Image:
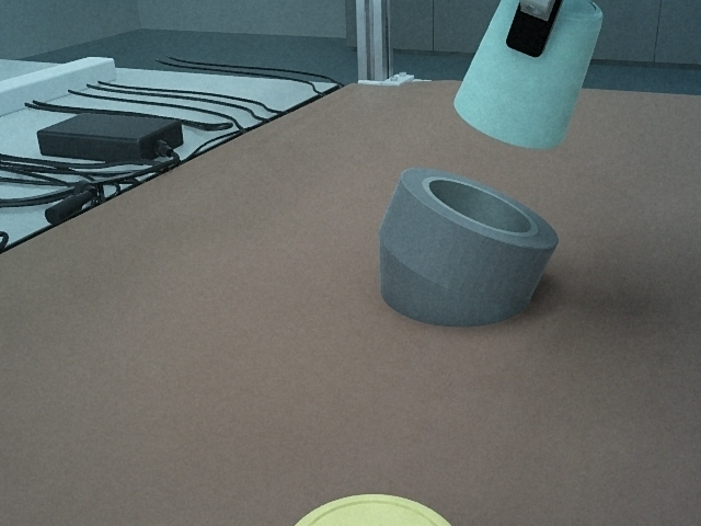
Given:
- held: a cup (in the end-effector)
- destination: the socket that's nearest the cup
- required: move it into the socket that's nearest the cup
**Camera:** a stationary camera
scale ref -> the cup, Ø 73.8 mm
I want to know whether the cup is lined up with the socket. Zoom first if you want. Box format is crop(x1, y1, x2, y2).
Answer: crop(360, 0, 650, 290)
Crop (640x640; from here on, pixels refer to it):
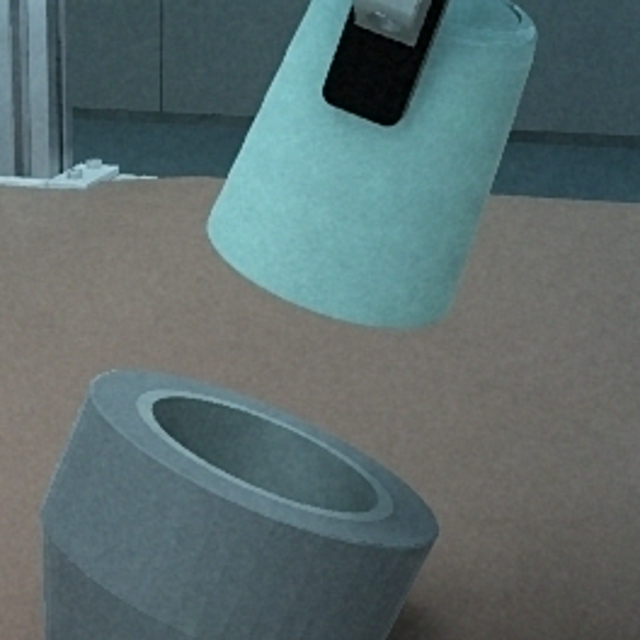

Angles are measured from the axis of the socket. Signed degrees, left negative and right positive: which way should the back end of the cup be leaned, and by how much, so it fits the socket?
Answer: +2°

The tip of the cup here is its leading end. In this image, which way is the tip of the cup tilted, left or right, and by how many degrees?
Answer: Right, 2 degrees

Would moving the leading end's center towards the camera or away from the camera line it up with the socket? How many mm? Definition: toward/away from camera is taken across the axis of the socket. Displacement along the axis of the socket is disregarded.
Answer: Can't tell exactly from this view: somewhere between 0.0 mm and 12.0 mm away. A closer look or another angle would help.

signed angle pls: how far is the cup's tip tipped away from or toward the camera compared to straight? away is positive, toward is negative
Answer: +13°

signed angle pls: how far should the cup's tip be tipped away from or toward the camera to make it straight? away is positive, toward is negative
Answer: -13°

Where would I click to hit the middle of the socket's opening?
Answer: [265, 452]

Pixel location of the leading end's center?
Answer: [329, 261]

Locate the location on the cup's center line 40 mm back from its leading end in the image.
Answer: [380, 134]

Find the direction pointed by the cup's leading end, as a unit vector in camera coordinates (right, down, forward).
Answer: [-0.24, 0.78, 0.57]

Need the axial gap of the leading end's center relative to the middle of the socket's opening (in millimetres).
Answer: 61.6 mm

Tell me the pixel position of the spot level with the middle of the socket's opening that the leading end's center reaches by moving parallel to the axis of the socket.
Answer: [243, 449]
